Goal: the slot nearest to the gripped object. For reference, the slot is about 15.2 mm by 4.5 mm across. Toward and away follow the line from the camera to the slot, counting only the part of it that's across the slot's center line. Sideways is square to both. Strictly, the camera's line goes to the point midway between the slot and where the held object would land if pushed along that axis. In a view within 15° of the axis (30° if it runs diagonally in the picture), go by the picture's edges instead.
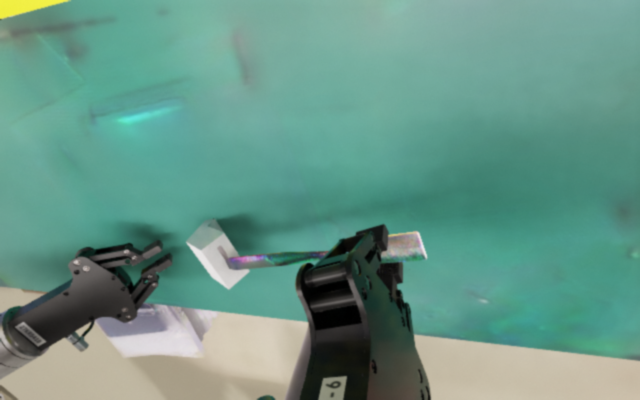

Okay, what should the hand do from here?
Swing the gripped object's back end 20° toward the bottom of the picture and 3° toward the viewer, pivoting on its leading end. Twist it 12° anticlockwise, as seen from its back end. Shift the gripped object 7 mm toward the top of the picture and 8 mm toward the viewer. Then slide it straight in.

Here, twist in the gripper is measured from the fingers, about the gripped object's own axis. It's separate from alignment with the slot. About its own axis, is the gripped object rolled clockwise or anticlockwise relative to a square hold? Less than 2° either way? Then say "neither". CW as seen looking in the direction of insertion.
clockwise
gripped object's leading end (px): [227, 264]
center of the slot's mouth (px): [222, 252]
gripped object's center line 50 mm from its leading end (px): [264, 260]
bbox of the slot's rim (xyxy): [216, 244, 229, 260]
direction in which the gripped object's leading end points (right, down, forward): [-0.78, 0.18, 0.60]
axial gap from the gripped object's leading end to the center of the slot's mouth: 5 mm
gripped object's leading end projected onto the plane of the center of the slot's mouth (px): [225, 262]
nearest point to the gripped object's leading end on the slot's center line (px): [225, 253]
